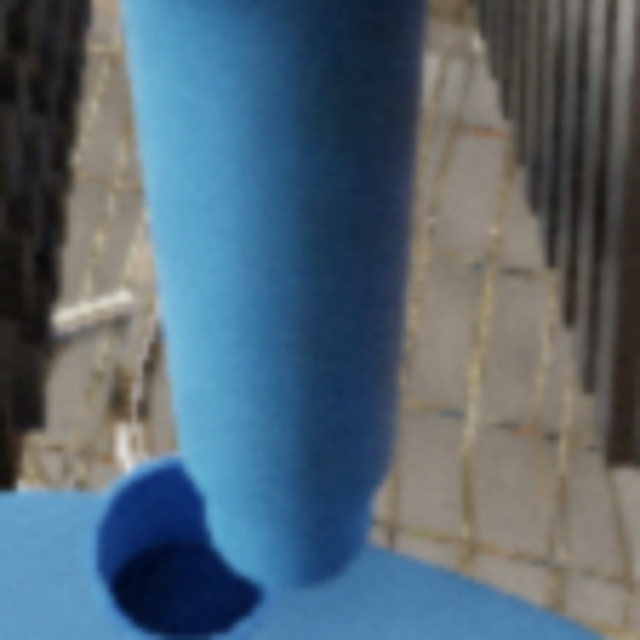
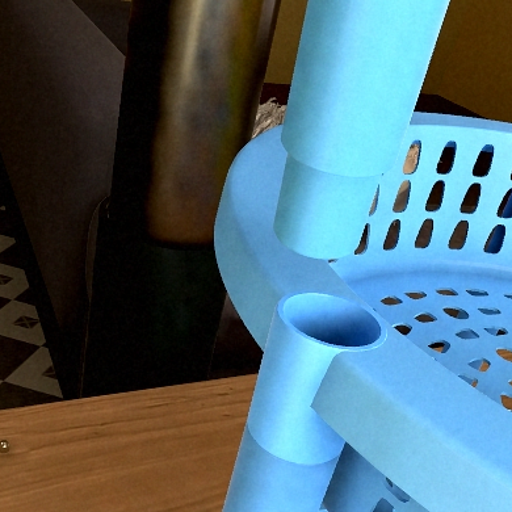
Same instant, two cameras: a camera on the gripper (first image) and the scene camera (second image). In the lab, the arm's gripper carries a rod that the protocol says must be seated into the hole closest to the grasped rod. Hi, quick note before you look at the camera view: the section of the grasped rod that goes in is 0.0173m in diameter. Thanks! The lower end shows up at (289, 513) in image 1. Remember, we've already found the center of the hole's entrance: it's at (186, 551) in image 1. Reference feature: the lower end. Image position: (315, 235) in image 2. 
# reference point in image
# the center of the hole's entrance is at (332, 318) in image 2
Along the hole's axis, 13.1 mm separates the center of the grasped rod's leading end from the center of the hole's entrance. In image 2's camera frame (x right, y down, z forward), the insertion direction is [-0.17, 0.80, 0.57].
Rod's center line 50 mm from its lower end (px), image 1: (281, 246)
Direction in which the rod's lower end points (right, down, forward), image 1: [0.06, 0.64, 0.76]
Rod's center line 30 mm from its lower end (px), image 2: (355, 83)
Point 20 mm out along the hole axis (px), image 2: (362, 225)
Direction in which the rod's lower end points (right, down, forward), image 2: [-0.12, 0.72, 0.68]
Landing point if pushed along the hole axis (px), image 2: (298, 293)
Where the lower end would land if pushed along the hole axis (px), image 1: (281, 552)
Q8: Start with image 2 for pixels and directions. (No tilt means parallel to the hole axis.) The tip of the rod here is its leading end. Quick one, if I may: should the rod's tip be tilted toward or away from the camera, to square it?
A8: Toward
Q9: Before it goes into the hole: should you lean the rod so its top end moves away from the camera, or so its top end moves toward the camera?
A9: away
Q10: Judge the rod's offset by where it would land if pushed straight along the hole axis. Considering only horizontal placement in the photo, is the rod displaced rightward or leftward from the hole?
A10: It's displaced leftward.
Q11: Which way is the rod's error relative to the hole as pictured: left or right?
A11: Left
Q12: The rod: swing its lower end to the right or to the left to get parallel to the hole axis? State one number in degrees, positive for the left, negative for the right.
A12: 1
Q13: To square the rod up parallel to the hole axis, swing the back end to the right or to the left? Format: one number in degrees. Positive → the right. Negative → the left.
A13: 1
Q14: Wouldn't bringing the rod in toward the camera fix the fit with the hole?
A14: Yes
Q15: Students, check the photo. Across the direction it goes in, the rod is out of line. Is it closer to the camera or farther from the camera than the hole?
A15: Farther
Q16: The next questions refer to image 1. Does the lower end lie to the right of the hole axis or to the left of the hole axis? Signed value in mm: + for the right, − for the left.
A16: 10
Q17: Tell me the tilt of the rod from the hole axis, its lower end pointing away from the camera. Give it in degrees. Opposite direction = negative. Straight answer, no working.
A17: -6
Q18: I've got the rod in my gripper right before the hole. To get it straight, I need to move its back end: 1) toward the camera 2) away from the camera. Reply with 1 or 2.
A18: 1
